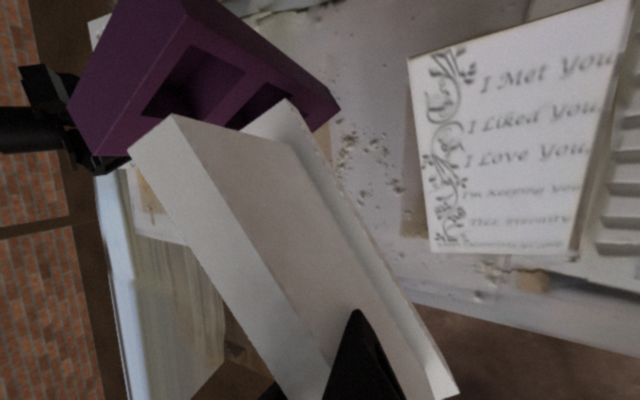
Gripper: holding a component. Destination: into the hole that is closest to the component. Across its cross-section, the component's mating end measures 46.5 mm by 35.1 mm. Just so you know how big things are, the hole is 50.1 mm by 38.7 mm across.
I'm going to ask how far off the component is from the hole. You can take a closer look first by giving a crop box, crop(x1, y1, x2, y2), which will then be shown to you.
crop(120, 20, 390, 290)
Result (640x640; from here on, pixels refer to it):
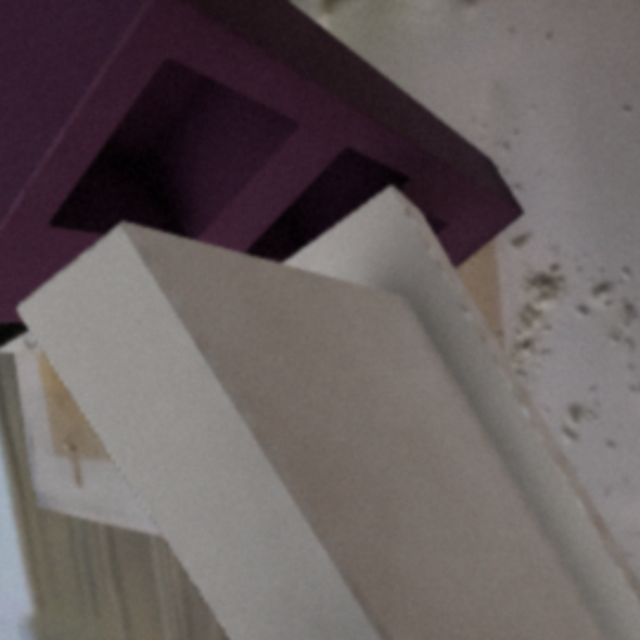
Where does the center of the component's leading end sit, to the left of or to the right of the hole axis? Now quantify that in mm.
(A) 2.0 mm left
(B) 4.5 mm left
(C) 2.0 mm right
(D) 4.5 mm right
C
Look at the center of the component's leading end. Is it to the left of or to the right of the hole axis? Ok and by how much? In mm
Right, 2.0 mm
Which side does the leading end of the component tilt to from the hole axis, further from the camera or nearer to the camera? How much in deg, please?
Nearer, 6.4°
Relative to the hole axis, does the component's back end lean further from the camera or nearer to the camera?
Further
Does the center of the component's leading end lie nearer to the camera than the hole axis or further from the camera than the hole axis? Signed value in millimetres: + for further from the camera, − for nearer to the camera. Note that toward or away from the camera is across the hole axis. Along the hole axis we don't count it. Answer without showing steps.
0.6
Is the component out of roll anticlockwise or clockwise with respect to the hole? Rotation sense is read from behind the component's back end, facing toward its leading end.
Clockwise
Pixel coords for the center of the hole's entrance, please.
(330, 215)
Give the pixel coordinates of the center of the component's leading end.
(350, 237)
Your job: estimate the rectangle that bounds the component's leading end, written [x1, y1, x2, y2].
[270, 182, 420, 280]
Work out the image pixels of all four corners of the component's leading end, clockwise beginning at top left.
(270, 269), (391, 182), (420, 209), (318, 280)
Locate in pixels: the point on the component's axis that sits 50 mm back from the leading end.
(427, 365)
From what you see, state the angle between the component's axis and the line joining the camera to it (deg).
71.1°
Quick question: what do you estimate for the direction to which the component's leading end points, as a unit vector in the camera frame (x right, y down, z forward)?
[-0.51, -0.86, -0.06]
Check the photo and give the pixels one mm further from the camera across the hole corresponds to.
1.5
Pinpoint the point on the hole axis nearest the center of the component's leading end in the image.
(345, 239)
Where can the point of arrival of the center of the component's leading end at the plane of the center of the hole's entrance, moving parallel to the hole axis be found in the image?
(335, 212)
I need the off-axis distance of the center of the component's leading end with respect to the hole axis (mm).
2.0 mm
